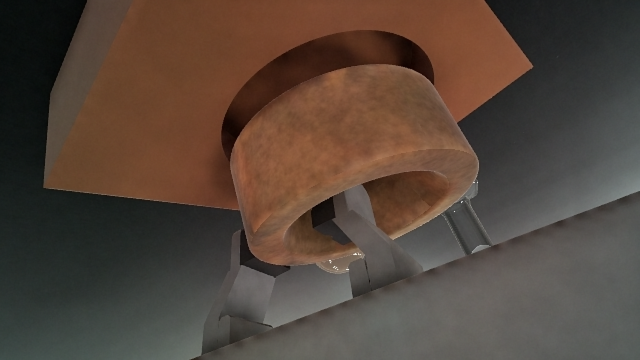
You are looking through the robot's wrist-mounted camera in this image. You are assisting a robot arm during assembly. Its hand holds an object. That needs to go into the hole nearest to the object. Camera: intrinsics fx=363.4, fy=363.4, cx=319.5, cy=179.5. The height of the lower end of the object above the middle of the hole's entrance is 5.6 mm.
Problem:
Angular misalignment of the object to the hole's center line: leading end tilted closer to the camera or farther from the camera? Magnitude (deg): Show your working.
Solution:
If it were straight, the object would be seen about 57° from end-on
It's seen about 59° from end-on
Its back end leans 59 - 57 = 2° farther from the camera, so its leading end points closer to the camera
Final answer: 2° closer
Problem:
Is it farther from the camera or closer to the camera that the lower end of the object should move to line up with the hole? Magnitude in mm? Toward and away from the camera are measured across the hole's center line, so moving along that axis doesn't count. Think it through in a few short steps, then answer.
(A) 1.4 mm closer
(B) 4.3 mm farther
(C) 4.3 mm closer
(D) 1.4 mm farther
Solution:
Leading end at (336, 144), hole at (331, 125)
Gap along the axis ≈ 5.6 mm
Pushed straight in, it lands at (331, 133)
Its miss has a component of 6.7 px farther from the camera
Scale that way ≈ 1.57 px/mm
Offset = 6.7 / 1.57 = 4.3 mm
Final answer: C
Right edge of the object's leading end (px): (436, 102)
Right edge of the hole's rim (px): (434, 81)
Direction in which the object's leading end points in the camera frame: [-0.30, -0.84, 0.45]
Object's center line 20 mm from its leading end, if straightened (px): (355, 190)
